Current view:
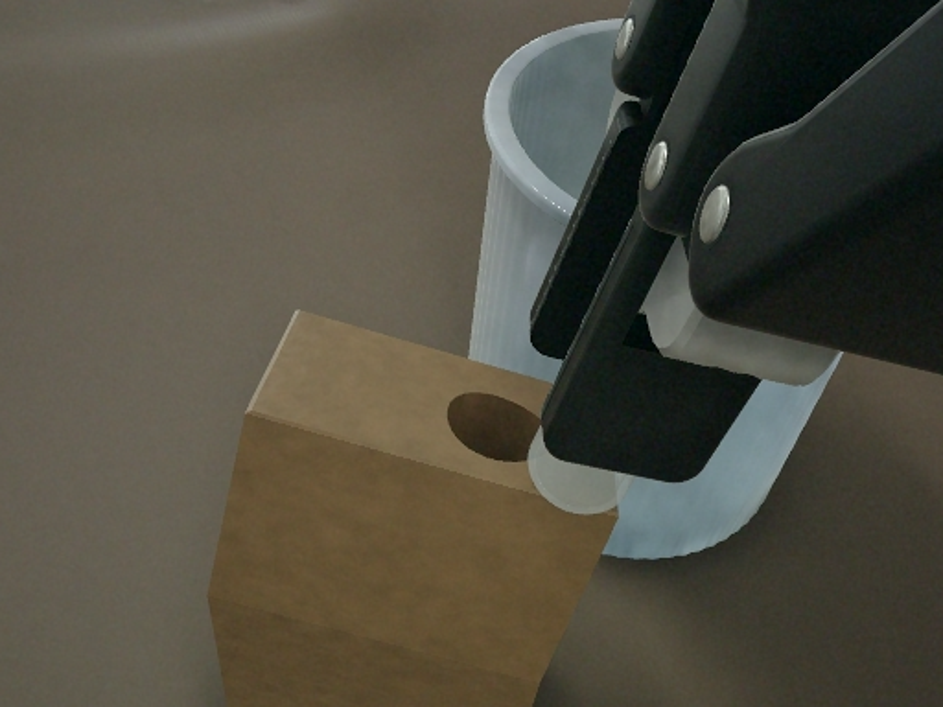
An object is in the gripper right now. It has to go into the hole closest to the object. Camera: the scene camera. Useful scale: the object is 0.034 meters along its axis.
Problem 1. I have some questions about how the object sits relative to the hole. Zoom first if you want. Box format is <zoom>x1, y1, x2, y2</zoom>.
<zoom>340, 270, 750, 680</zoom>
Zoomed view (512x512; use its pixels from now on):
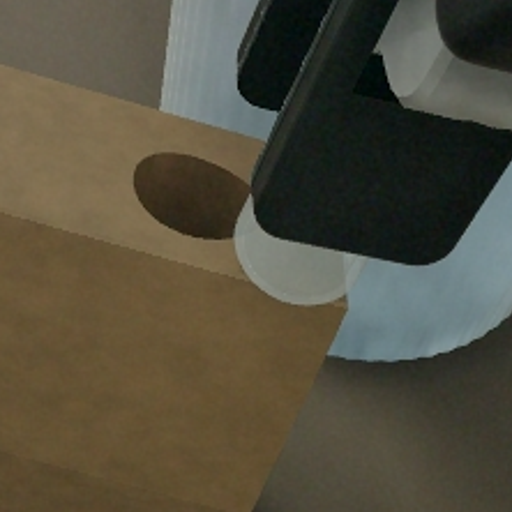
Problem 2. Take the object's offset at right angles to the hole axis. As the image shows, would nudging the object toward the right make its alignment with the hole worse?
Yes
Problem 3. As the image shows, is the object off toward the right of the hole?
Yes
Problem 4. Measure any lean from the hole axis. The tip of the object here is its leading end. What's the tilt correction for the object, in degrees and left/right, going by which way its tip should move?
3° right
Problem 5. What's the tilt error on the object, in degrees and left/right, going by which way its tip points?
3° left
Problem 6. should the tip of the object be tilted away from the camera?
no
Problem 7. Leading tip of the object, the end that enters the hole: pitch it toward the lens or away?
Toward the lens
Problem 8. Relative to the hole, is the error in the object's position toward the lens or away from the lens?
Toward the lens
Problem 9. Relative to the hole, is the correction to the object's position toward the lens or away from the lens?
Away from the lens
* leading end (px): [294, 253]
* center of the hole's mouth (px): [197, 195]
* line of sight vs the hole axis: 57 deg
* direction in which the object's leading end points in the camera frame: [-0.27, 0.72, 0.64]
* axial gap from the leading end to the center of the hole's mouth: 2.6 mm
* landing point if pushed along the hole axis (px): [287, 270]
